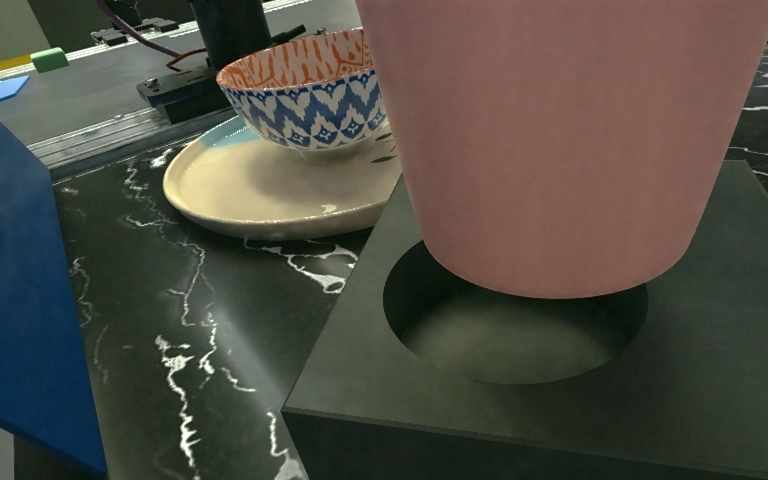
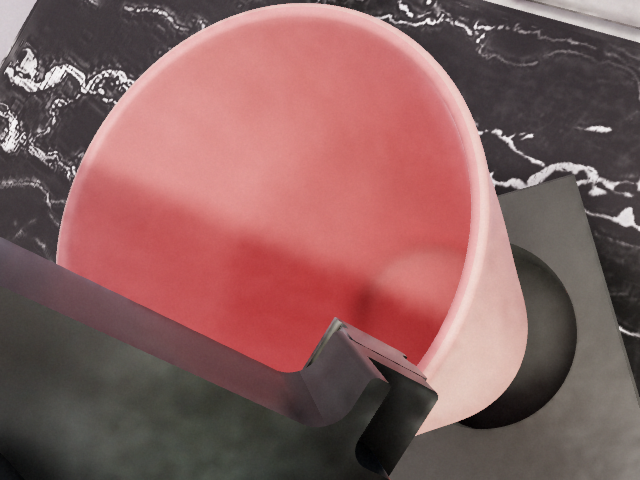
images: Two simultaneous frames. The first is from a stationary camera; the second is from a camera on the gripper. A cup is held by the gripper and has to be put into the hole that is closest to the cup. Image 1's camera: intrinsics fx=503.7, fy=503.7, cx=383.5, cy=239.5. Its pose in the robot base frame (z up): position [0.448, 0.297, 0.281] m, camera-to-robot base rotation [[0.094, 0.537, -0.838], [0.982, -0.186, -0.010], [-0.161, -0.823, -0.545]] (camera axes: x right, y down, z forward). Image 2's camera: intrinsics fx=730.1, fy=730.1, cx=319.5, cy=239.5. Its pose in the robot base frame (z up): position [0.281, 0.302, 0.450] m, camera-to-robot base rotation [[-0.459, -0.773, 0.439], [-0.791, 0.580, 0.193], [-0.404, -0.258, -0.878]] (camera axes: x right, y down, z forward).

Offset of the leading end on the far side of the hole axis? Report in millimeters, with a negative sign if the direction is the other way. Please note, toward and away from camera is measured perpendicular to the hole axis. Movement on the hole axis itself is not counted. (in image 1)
-0.1

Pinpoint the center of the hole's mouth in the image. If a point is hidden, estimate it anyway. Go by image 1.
[507, 283]

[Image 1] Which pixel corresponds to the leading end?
[546, 218]

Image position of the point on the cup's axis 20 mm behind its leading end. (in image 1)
[547, 140]

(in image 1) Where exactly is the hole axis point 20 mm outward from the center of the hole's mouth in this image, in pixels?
[504, 219]

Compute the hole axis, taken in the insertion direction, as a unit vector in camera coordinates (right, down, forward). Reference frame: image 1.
[0.16, 0.82, 0.55]

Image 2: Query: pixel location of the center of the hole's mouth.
[476, 330]

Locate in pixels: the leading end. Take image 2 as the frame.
[435, 329]

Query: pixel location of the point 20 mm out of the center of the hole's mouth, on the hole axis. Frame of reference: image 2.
[463, 321]

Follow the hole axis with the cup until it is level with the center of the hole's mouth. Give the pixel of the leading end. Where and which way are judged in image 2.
[450, 338]

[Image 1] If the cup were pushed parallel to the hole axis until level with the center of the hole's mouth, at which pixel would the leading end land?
[545, 284]

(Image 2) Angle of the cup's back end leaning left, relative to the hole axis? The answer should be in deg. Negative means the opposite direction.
0

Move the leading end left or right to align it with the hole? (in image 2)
Right

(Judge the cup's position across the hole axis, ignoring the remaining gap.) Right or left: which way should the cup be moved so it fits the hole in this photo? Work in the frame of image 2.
right
